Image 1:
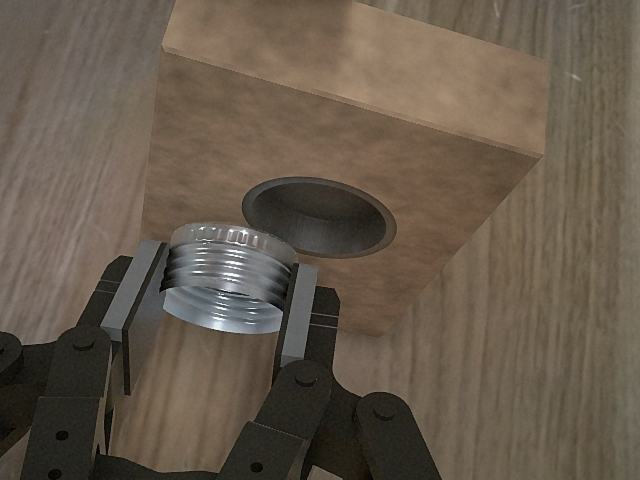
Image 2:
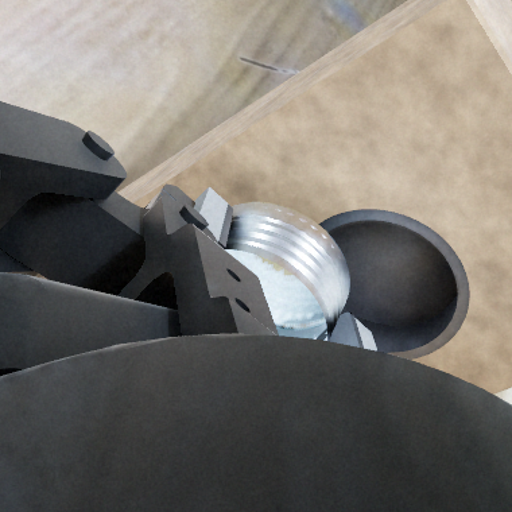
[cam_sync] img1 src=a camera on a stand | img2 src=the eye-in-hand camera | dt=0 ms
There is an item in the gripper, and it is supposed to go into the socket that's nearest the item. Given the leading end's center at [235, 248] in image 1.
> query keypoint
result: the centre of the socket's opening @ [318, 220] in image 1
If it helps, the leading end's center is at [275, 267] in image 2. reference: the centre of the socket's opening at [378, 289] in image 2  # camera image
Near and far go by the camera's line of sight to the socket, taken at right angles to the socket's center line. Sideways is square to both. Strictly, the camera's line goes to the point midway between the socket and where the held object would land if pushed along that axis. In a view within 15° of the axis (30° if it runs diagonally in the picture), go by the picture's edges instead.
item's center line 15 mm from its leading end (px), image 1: [225, 299]
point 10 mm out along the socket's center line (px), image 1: [312, 253]
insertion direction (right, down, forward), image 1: [0.16, -0.86, 0.48]
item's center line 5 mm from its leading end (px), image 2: [268, 280]
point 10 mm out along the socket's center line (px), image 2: [369, 314]
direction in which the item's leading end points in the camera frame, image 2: [0.26, -0.63, 0.73]
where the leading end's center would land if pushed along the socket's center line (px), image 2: [284, 250]
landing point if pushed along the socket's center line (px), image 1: [241, 225]
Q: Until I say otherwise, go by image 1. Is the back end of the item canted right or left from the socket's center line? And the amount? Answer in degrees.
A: right, 1.7°
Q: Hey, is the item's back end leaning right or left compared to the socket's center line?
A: right
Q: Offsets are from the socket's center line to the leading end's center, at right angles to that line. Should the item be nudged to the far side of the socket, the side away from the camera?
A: No
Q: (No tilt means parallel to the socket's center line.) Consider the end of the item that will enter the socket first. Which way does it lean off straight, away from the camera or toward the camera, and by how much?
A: Toward the camera, 4.6°
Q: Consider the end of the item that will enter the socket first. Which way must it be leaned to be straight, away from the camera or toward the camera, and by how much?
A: Away from the camera, 4.6°
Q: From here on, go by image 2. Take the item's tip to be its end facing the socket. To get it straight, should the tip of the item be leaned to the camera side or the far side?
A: Lean it 4.9° to the far side.
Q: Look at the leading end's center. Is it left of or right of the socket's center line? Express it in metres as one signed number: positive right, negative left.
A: -0.0235
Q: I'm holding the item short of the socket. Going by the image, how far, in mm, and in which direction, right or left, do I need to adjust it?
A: 23.5 mm, right
